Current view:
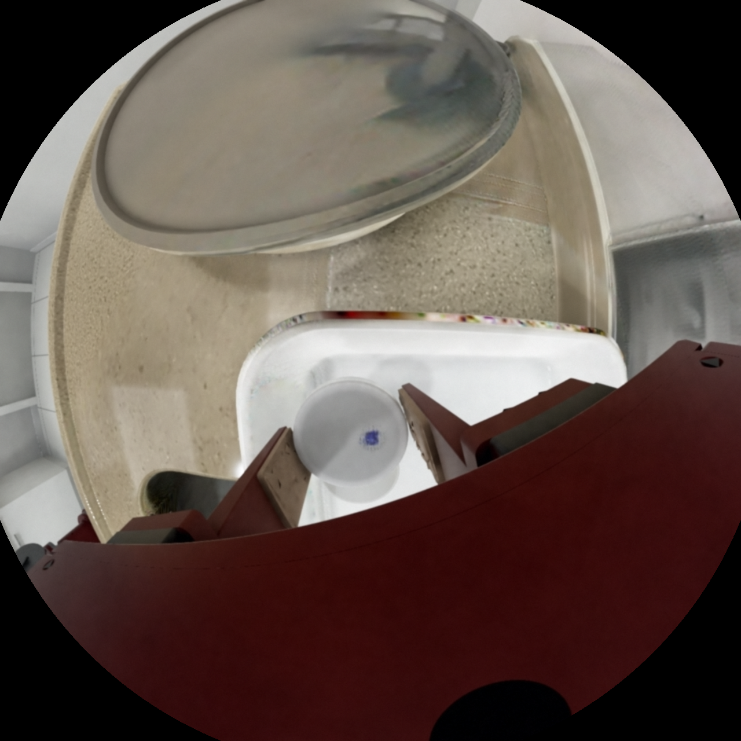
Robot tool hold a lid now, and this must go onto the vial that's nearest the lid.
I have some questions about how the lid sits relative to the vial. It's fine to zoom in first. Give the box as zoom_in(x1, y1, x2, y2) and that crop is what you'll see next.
zoom_in(190, 270, 530, 610)
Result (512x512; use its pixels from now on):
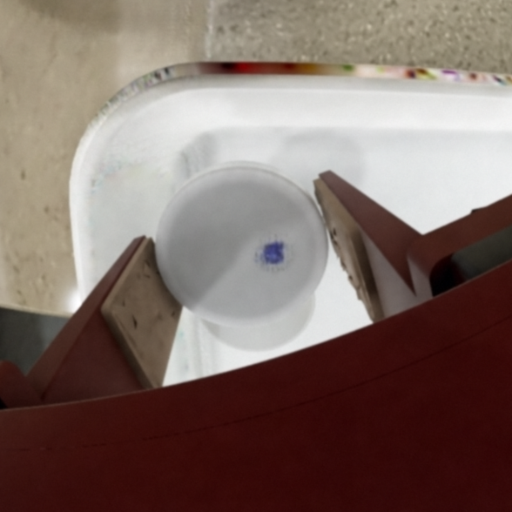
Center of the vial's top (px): x=255, y=304
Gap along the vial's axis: 17.6 mm
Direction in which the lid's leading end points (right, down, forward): [-0.05, -0.13, 0.99]
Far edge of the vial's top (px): x=254, y=353
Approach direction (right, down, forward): [-0.04, -0.14, 0.99]
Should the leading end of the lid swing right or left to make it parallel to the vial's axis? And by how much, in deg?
Right, 0.4 degrees
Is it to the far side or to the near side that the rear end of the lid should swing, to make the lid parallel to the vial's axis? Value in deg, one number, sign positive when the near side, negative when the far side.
-0.4
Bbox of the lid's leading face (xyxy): [161, 160, 323, 312]
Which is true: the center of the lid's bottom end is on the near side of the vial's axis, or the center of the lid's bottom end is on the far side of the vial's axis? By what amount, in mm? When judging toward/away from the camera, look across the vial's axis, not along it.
Near side, 28.8 mm
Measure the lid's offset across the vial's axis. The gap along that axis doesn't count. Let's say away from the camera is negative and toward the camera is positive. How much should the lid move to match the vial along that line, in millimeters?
-28.8 mm
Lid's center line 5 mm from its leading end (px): x=241, y=248
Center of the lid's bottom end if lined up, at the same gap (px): x=255, y=333
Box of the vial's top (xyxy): [195, 249, 316, 352]
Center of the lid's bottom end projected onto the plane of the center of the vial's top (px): x=243, y=221
